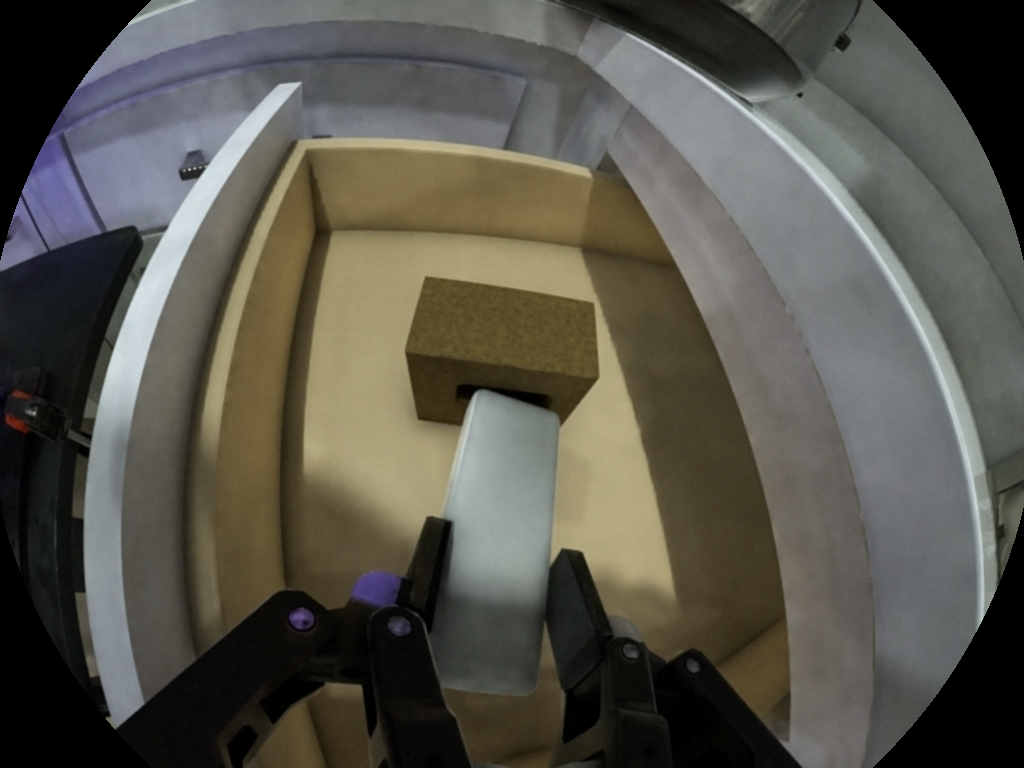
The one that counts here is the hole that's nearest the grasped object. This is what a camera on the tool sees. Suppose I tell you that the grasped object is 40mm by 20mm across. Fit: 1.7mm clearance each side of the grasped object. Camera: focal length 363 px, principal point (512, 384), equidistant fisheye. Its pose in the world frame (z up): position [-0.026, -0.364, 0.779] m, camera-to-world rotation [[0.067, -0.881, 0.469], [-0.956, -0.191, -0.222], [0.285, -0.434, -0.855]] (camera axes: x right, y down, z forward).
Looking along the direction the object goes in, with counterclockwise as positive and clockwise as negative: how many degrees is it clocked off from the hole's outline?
-9°

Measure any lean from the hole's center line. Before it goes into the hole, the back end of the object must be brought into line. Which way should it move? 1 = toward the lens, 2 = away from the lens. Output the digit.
2

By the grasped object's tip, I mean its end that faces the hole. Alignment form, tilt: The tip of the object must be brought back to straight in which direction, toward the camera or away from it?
The tip must be brought back 14° toward the camera.

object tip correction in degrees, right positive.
-4

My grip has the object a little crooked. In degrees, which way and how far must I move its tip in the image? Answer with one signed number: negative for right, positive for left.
4°

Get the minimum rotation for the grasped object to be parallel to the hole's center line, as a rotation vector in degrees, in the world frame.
[0, -13, 7]

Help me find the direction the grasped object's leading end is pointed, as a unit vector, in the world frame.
[0.97, -0.13, -0.22]

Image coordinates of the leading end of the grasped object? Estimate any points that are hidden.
(514, 409)

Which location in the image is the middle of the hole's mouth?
(503, 400)

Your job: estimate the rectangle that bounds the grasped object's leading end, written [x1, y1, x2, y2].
[471, 387, 556, 428]

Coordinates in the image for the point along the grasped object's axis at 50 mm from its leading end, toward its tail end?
(497, 513)

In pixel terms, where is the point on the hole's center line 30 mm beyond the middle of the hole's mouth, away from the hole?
(497, 464)

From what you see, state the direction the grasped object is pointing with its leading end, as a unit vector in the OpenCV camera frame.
[0.12, -0.73, 0.67]

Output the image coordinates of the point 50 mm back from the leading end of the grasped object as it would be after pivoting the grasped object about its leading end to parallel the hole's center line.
(505, 522)

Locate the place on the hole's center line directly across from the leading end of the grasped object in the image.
(502, 408)

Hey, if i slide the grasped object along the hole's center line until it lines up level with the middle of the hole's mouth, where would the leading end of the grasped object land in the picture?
(514, 401)
